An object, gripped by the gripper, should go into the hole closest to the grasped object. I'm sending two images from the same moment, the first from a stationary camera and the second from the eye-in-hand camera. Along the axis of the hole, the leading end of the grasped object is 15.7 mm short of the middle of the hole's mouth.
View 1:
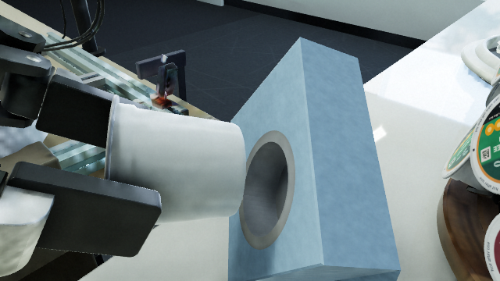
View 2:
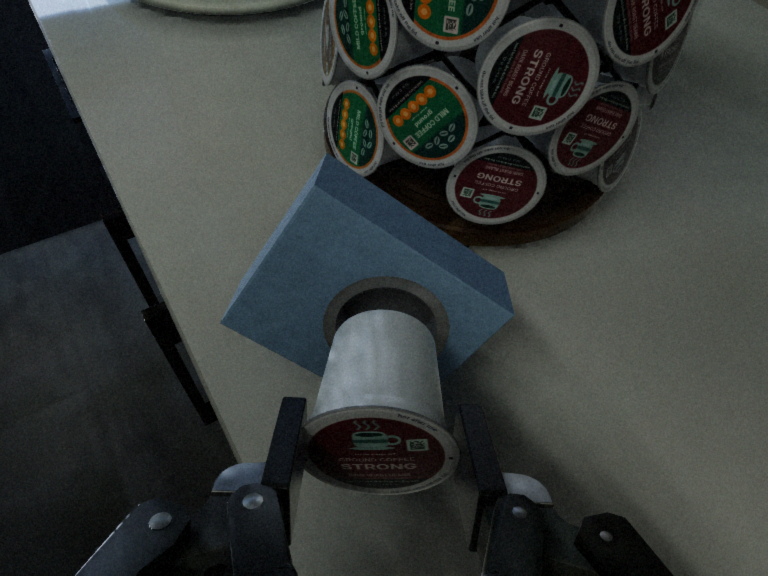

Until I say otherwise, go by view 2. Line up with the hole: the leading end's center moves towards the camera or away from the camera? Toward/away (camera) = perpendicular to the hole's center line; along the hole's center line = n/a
Away
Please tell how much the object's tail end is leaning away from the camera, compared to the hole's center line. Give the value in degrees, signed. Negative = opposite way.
9.6
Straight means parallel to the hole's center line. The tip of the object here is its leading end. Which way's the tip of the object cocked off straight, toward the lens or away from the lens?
Toward
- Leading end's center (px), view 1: (233, 169)
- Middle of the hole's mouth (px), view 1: (263, 188)
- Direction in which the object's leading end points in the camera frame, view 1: [0.95, 0.05, 0.31]
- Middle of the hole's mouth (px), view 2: (385, 329)
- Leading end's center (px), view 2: (384, 342)
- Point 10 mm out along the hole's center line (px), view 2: (384, 346)
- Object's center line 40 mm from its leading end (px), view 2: (376, 442)
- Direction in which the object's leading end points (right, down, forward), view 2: [0.06, -0.69, 0.72]
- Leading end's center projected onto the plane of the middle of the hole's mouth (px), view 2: (386, 316)
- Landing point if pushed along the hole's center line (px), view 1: (268, 175)
